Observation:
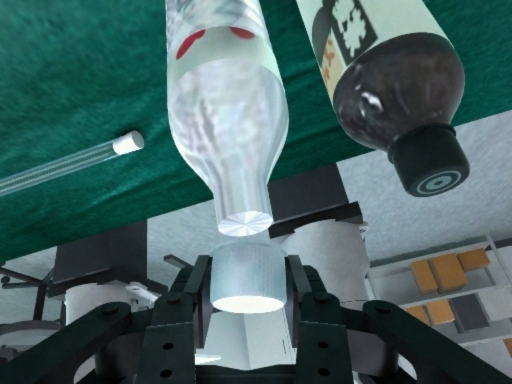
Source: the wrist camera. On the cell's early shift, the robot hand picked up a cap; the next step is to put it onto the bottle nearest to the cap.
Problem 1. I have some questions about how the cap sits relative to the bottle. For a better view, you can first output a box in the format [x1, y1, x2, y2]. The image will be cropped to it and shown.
[170, 200, 320, 350]
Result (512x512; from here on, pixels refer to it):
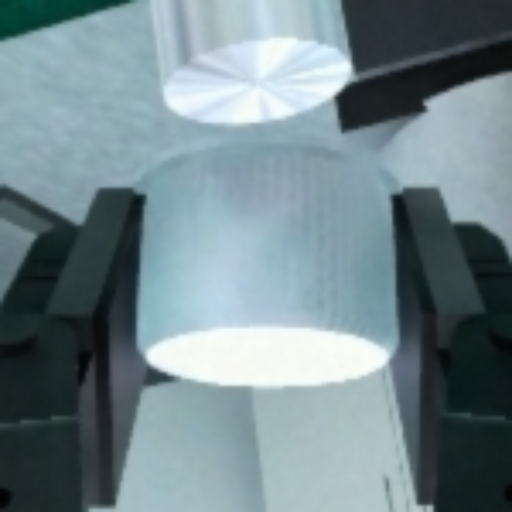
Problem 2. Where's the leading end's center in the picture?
(268, 186)
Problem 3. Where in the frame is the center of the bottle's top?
(257, 85)
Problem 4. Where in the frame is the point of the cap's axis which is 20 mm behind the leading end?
(267, 342)
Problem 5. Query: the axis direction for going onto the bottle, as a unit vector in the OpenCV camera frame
[-0.15, -0.86, 0.49]
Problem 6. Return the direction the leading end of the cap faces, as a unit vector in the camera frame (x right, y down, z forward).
[0.00, -0.85, 0.53]
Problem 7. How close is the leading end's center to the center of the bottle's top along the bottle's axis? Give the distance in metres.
0.0149 m
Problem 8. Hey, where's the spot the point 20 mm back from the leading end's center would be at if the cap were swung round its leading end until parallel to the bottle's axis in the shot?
(292, 341)
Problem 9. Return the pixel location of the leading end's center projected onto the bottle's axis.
(273, 187)
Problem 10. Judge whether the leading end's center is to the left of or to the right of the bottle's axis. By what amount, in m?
left, 0.0006 m
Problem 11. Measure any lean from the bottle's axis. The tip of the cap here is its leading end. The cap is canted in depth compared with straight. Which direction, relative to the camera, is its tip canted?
Away from the camera
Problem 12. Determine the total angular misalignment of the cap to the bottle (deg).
8.8°
